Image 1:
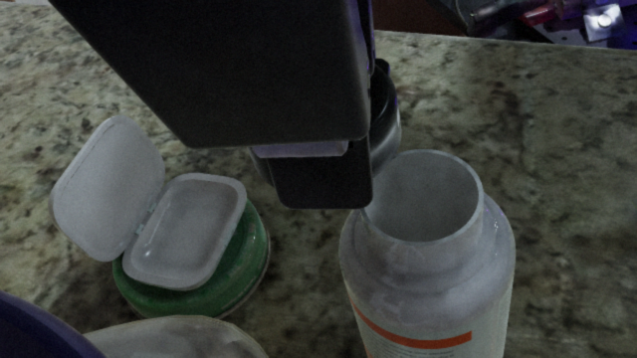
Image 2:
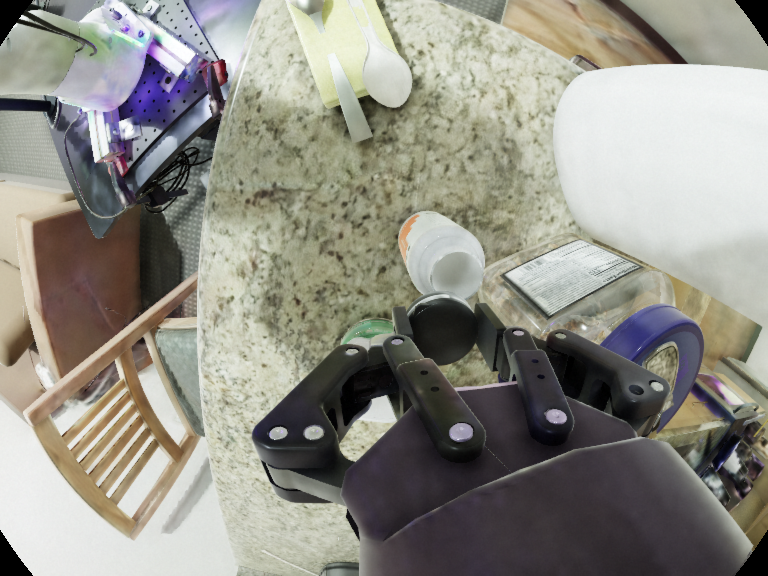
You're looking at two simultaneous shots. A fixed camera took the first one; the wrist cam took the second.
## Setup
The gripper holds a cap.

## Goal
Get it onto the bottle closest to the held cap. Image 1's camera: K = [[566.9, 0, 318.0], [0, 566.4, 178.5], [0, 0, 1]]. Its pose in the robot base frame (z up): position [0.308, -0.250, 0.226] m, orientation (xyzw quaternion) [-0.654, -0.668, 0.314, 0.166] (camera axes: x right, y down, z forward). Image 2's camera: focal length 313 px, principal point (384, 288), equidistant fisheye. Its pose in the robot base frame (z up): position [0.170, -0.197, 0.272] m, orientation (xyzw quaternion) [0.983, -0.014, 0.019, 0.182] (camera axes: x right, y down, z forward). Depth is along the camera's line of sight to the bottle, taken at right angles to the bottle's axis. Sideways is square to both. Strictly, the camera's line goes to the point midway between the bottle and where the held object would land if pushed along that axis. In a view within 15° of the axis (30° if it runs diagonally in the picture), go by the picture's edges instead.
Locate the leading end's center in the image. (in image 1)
(326, 140)
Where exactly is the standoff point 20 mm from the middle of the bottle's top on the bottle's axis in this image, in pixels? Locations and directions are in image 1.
(414, 140)
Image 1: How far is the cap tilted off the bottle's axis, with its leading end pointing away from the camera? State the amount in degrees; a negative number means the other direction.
-2
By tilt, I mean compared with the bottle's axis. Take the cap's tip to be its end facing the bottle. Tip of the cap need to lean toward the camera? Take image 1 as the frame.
No
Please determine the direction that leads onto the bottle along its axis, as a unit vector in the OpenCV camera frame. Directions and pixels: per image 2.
[-0.04, -0.36, 0.93]
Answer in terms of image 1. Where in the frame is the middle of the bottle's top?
(419, 194)
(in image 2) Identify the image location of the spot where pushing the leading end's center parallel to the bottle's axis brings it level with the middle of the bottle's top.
(434, 315)
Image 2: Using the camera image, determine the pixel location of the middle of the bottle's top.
(457, 276)
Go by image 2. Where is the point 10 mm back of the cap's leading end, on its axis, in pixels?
(441, 332)
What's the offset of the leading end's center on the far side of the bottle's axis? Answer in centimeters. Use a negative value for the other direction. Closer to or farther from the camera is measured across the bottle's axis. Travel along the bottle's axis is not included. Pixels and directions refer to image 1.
1.58
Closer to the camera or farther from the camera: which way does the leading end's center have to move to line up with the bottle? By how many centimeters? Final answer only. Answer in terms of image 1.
closer, 1.58 cm
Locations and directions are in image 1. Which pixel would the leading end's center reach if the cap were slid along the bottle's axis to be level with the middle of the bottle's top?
(332, 164)
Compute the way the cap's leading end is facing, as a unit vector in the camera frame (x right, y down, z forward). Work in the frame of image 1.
[0.20, 0.66, 0.72]
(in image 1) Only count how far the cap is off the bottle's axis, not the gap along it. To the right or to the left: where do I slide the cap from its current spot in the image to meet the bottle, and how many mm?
To the right, 21.4 mm
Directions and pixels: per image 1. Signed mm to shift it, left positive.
-21.4 mm
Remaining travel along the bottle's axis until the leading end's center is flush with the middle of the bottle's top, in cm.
0.97 cm
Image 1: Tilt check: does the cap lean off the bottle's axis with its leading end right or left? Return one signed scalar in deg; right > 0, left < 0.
1
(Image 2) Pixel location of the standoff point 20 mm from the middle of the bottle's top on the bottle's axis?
(467, 289)
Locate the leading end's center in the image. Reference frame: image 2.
(438, 323)
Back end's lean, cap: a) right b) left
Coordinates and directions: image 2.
b
